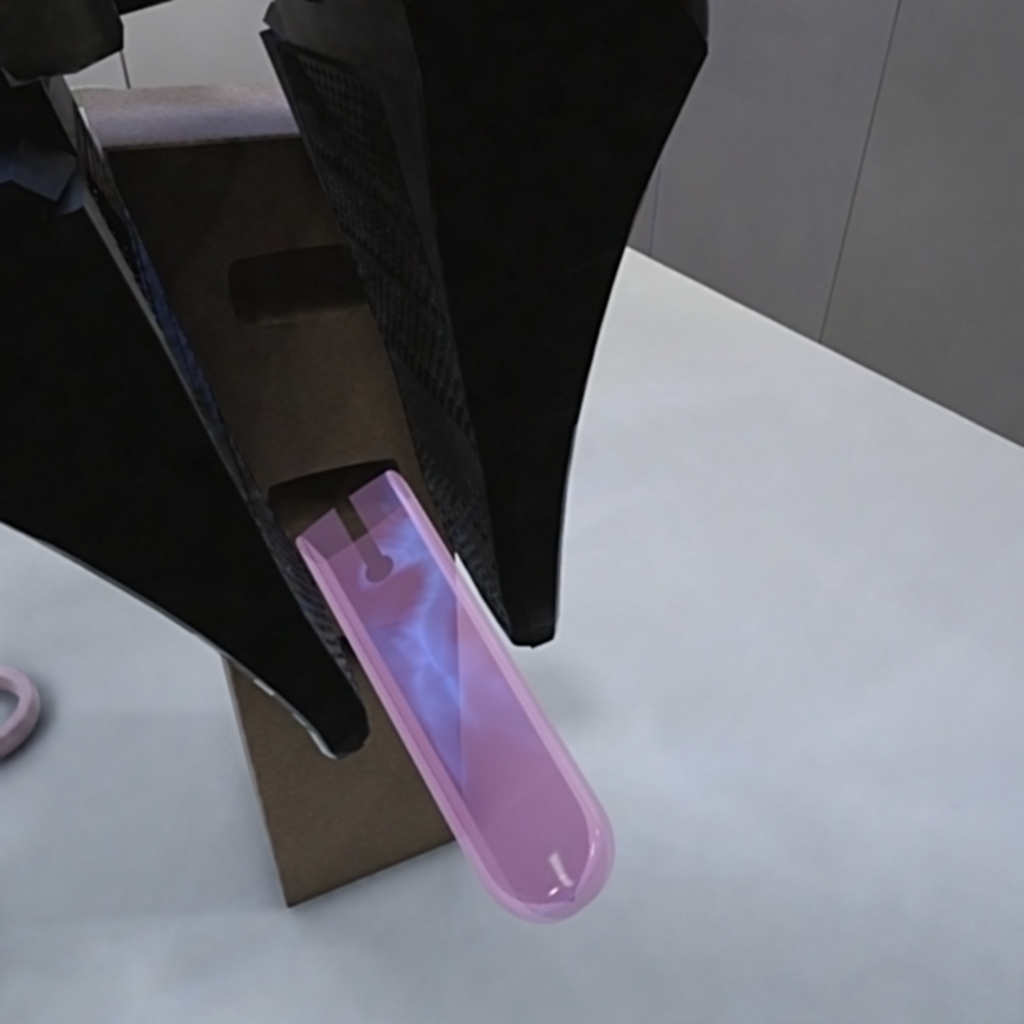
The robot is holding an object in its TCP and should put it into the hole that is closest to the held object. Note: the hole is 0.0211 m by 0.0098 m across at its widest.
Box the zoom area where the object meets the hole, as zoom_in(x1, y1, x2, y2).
zoom_in(110, 340, 690, 920)
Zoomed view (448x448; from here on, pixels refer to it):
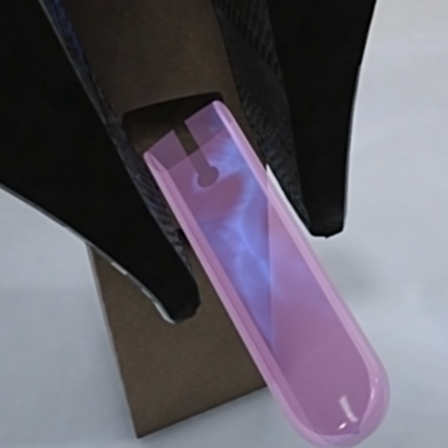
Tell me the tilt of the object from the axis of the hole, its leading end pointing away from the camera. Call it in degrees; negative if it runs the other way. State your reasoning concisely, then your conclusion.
Leading end at (189, 137)
50 mm back along its center line: (295, 324)
If it were straight, that would be at (293, 319)
The difference has a component of 5.0 px farther from the camera
At about 4.14 px/mm, that's 5.0 / 4.14 = 1.2 mm
Its tail end leans asin(1.2 / 50) = 1° that way, so its leading end points closer to the camera
So: -1
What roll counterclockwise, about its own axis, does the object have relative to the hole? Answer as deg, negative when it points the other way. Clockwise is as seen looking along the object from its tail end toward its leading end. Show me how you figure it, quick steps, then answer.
Across its leading end, its midline runs from (150, 165) to (227, 109)
Matched to the hole, that would run from (142, 149) to (233, 126)
So it's rolled about 28° counterclockwise
So: +28
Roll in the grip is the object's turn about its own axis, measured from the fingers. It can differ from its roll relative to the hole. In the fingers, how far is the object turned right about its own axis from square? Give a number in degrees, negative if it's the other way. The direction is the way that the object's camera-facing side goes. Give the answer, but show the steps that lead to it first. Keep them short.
Across its leading end, its midline runs from (150, 165) to (227, 109)
Square in the fingers, that would run from (144, 157) to (232, 117)
So it's rolled about 15° left
So: -15
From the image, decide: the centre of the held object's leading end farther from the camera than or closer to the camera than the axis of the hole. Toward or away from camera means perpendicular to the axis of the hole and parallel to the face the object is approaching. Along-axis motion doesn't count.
farther
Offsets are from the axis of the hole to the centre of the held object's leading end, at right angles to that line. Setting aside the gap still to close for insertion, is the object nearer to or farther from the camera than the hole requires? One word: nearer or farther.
farther
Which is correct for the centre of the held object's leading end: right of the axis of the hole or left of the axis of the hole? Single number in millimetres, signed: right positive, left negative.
+0.7
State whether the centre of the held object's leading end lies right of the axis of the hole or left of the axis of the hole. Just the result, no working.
right
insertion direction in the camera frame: [-0.43, -0.52, 0.74]
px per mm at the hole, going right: 5.0
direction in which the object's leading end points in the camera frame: [-0.44, -0.53, 0.72]
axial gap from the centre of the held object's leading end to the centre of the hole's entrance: 5.0 mm
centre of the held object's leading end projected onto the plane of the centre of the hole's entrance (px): (181, 124)
